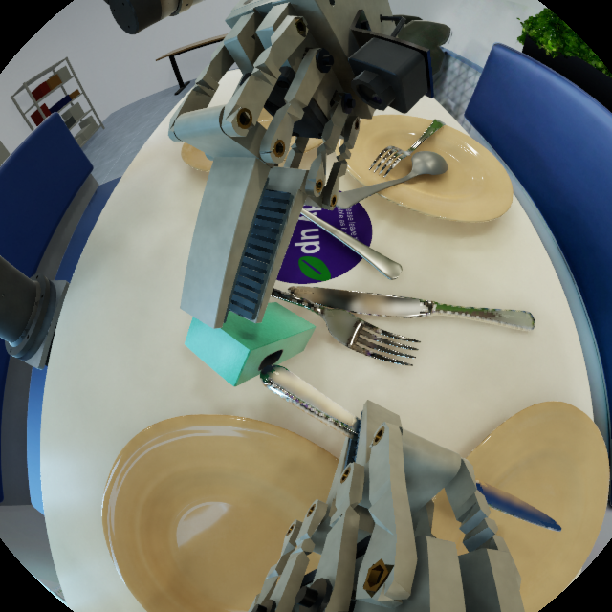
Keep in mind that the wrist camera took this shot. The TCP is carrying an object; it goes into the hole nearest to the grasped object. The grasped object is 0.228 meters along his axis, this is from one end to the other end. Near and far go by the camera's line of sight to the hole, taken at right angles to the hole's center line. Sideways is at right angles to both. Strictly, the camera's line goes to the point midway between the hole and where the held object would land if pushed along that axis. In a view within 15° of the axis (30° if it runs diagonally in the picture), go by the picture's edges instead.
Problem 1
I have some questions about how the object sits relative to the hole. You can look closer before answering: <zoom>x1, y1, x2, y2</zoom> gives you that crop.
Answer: <zoom>160, 270, 360, 470</zoom>
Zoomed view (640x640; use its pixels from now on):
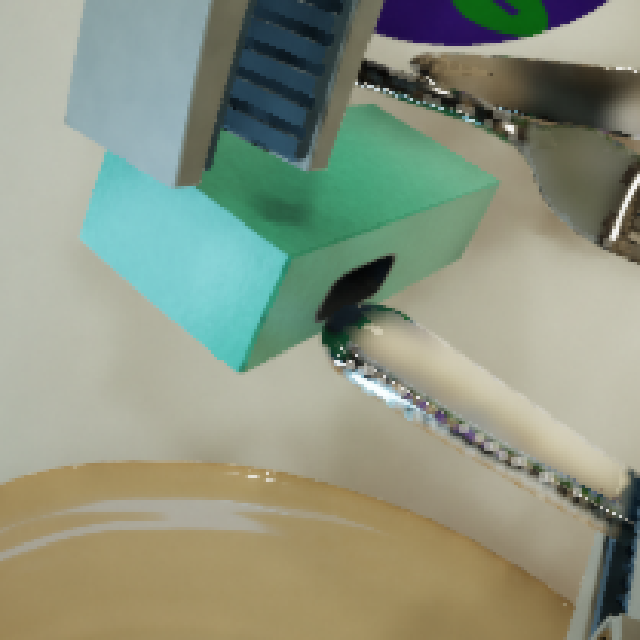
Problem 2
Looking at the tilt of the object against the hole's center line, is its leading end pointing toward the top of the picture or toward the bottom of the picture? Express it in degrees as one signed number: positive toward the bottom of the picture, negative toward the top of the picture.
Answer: 0
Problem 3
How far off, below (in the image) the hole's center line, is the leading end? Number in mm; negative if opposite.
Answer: 6.4
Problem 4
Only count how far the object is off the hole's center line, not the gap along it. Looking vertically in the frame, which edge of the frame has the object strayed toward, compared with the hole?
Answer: The bottom edge
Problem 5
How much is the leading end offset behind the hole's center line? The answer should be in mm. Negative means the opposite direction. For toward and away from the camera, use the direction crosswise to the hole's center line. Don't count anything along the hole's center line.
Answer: -3.4
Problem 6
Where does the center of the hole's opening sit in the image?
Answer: (358, 285)
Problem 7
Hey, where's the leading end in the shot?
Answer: (336, 316)
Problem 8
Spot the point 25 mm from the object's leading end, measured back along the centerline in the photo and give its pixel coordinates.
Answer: (461, 402)
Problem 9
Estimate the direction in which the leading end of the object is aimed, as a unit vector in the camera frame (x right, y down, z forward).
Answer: [-0.82, -0.49, 0.29]
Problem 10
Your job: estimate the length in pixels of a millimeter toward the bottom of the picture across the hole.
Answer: 5.9
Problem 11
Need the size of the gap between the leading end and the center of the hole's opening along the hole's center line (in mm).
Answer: 0.9
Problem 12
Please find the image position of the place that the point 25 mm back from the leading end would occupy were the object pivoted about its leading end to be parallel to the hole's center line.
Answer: (461, 402)
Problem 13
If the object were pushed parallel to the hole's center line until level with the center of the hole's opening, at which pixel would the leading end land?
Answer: (331, 312)
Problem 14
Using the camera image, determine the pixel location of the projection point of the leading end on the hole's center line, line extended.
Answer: (363, 288)
